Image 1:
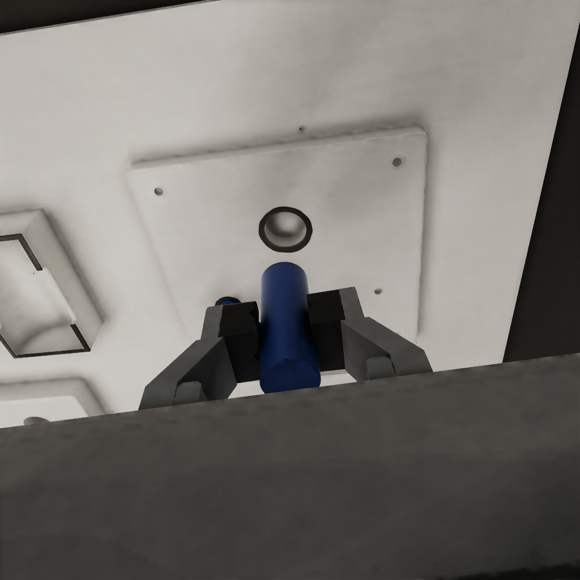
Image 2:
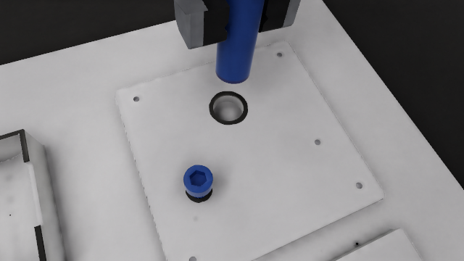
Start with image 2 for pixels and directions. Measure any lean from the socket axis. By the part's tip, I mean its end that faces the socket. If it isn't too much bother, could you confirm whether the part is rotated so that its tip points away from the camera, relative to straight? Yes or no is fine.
No

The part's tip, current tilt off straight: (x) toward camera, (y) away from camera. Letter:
x
